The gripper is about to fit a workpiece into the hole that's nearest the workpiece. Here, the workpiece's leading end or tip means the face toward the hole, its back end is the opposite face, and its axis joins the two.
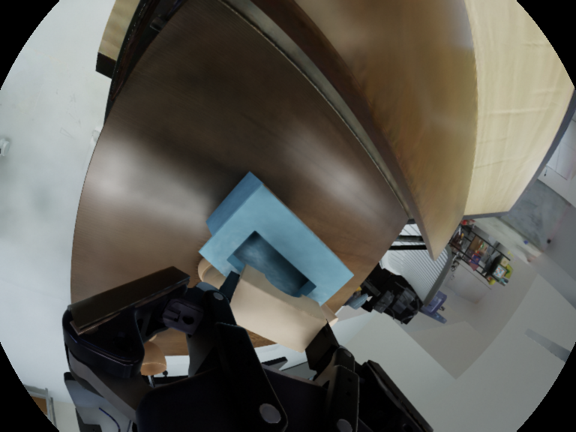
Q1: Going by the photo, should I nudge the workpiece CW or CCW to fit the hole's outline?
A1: Nudge it 13° CW.

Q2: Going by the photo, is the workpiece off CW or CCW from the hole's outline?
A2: It's off 13° CCW.

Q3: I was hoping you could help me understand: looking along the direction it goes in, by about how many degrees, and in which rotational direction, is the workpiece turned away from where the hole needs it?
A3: 13° counterclockwise

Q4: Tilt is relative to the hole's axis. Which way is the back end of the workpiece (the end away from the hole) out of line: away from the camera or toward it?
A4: Toward it

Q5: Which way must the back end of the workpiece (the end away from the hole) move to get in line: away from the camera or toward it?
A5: Away from the camera

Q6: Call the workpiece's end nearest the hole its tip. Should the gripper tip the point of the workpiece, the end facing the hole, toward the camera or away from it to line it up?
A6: Toward the camera

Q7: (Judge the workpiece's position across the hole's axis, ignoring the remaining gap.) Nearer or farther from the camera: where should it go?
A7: nearer

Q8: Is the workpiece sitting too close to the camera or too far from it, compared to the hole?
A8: Too far
